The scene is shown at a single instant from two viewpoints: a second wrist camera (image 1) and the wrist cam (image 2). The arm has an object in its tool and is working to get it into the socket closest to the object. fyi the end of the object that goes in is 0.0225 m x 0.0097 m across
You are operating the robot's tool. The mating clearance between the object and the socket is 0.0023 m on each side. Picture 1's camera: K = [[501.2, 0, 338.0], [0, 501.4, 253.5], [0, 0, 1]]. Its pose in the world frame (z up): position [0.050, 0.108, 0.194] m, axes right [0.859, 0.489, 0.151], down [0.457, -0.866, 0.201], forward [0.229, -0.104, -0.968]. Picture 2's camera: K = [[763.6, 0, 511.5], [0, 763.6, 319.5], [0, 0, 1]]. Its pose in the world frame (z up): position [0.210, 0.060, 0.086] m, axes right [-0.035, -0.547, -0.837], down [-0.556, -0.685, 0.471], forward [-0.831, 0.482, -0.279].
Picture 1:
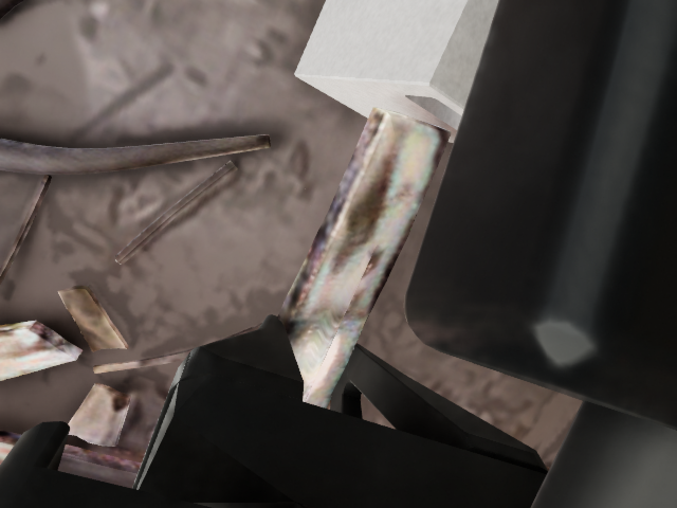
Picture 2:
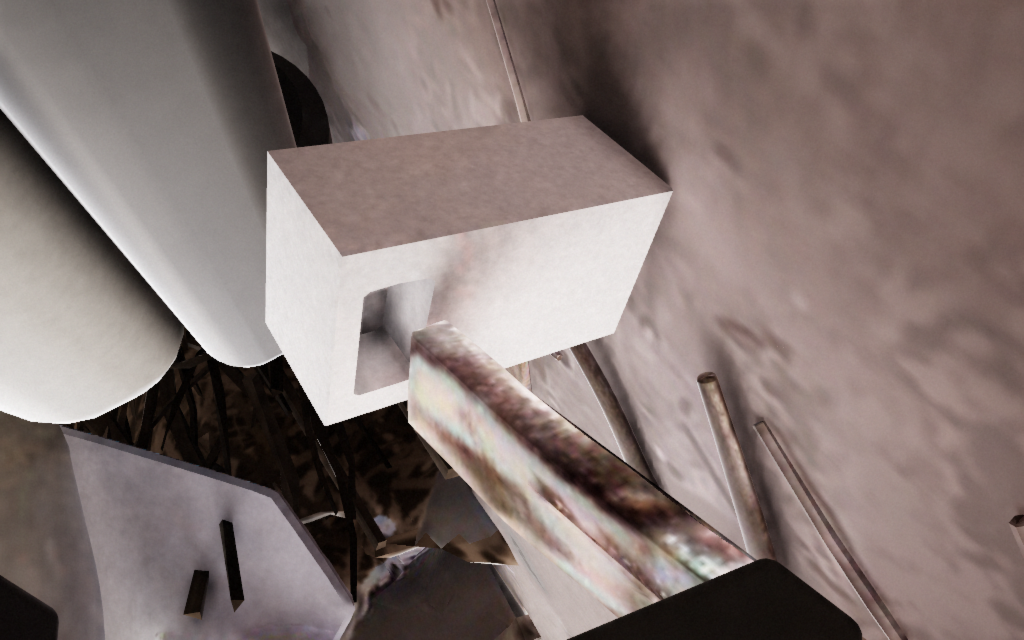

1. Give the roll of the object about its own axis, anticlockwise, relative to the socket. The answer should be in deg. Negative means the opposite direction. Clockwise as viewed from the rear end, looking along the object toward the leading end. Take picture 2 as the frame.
-0.8
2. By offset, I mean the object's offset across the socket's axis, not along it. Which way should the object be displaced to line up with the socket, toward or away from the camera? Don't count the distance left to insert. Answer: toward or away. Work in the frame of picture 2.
toward
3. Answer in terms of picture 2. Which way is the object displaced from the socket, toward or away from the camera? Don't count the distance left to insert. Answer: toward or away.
away
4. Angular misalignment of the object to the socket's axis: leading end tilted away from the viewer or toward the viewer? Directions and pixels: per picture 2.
Away
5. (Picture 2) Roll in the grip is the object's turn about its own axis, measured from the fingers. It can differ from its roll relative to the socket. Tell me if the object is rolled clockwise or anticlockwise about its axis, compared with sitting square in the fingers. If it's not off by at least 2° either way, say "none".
Clockwise
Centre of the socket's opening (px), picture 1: (453, 120)
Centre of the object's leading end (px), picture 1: (415, 116)
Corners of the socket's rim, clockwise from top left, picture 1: (400, 94), (435, 97), (506, 145), (469, 138)
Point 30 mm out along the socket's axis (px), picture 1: (403, 225)
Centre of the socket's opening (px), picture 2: (393, 338)
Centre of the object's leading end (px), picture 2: (423, 367)
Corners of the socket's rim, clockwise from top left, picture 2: (364, 291), (436, 275), (416, 377), (351, 397)
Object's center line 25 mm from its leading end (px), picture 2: (509, 441)
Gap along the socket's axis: 3.0 mm
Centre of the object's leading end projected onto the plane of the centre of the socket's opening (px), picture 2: (415, 357)
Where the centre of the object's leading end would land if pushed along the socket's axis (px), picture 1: (420, 105)
